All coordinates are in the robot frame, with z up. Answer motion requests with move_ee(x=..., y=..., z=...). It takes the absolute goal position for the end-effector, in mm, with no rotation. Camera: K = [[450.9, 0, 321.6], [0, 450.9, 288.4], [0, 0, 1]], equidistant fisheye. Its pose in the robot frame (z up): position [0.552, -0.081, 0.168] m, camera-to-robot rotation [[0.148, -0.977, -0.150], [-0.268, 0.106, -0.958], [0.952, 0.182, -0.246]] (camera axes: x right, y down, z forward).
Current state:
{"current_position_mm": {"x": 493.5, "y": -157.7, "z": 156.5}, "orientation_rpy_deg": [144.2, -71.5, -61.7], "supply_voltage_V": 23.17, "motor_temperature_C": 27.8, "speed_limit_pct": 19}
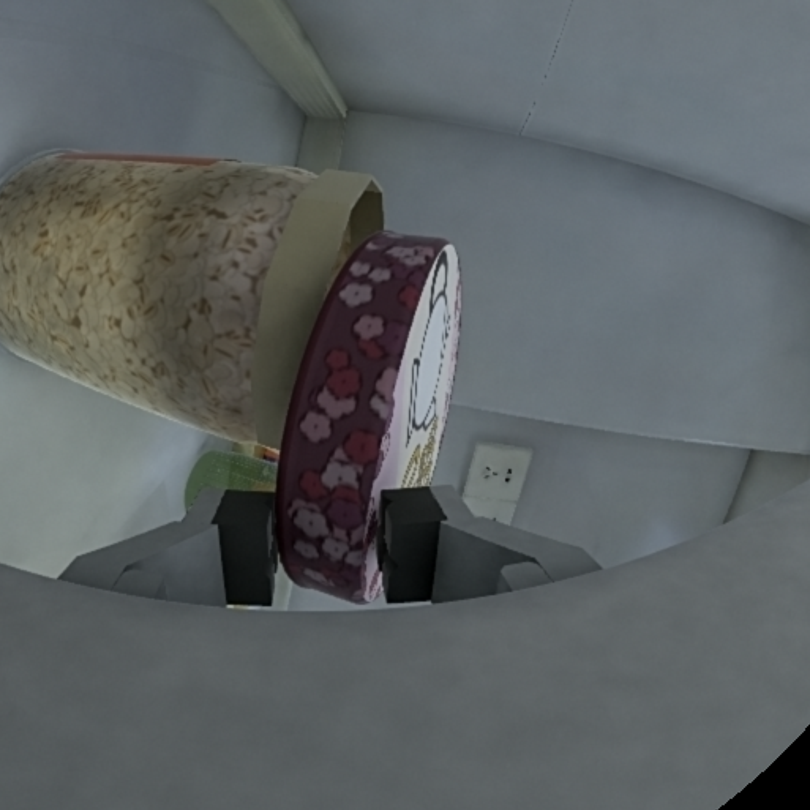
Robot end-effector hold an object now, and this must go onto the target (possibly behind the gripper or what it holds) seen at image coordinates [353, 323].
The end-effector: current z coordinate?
156.5
